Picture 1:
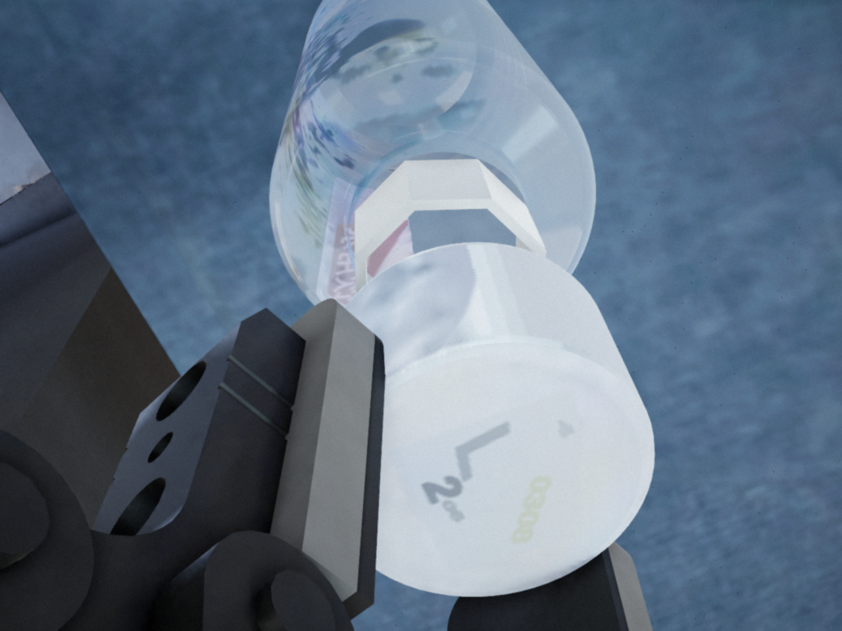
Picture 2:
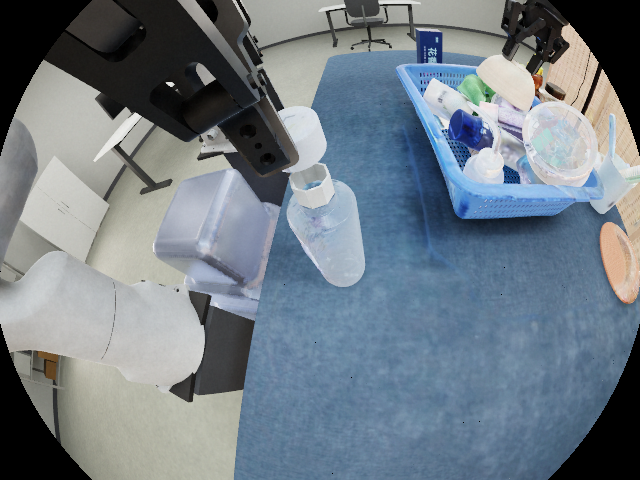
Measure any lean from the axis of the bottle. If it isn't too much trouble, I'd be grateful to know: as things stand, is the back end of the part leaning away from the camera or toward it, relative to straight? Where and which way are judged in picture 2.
Toward
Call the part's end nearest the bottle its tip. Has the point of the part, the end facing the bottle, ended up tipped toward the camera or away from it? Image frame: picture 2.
Away from it
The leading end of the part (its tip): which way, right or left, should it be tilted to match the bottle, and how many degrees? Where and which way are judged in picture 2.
Left, 2°
